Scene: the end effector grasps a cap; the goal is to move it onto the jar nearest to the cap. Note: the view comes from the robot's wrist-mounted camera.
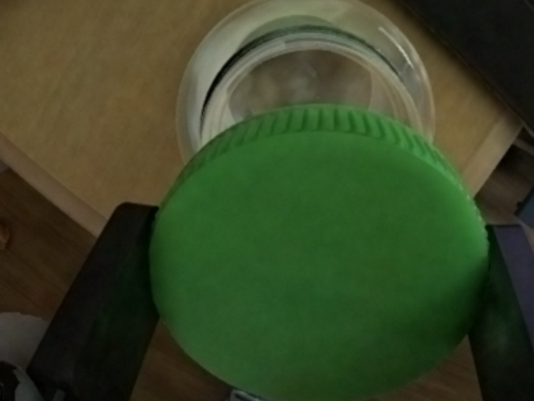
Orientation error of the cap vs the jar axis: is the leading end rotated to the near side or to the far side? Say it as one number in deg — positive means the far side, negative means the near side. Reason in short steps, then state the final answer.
Leading end at (318, 260)
10 mm back along its center line: (317, 292)
If it were straight, that would be at (322, 287)
The difference has a component of 4.0 px to the far side
At about 5.01 px/mm, that's 4.0 / 5.01 = 0.8 mm
Its rear end leans asin(0.8 / 10) = 5° that way, so its leading end points to the near side
Answer: -5

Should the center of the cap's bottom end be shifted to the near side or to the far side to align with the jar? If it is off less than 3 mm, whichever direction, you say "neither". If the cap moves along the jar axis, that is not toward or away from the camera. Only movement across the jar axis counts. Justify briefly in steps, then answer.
Leading end at (318, 260), jar at (313, 158)
Gap along the axis ≈ 14.6 mm
Pushed straight on, it lands at (314, 229)
Its miss has a component of 70.3 px to the far side
Scale that way ≈ 4.45 px/mm
Offset = 70.3 / 4.45 = 15.8 mm
Answer: near side

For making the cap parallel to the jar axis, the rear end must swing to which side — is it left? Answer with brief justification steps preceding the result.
Leading end at (318, 260)
10 mm back along its center line: (317, 292)
If it were straight, that would be at (322, 287)
The difference has a component of 5.0 px left
At about 6.07 px/mm, that's 5.0 / 6.07 = 0.8 mm
Its rear end leans asin(0.8 / 10) = 5° that way, so its leading end points right
Answer: no
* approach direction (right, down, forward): [-0.05, -0.11, 0.99]
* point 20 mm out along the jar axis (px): (320, 189)
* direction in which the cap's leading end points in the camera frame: [0.02, -0.20, 0.98]
